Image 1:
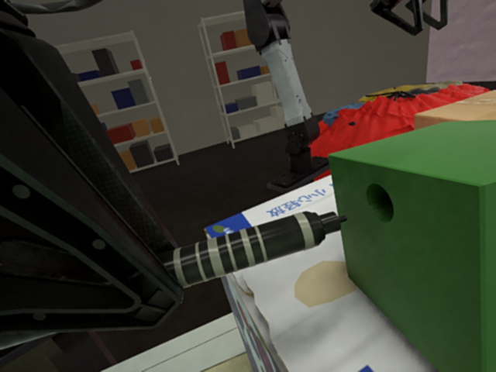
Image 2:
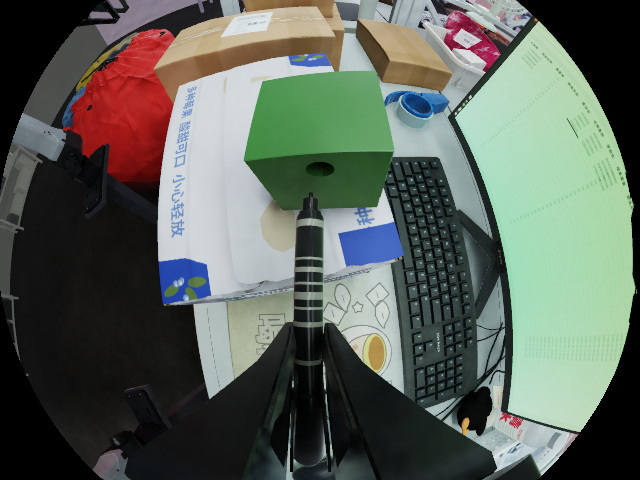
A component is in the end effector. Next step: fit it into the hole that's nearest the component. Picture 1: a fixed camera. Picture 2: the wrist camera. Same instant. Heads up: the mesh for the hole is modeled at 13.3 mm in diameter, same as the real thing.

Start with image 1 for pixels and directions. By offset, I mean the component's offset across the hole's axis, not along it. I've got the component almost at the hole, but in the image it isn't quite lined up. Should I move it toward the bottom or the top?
top
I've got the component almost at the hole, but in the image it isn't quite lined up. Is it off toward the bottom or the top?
bottom
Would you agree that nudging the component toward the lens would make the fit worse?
No
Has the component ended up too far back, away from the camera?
Yes
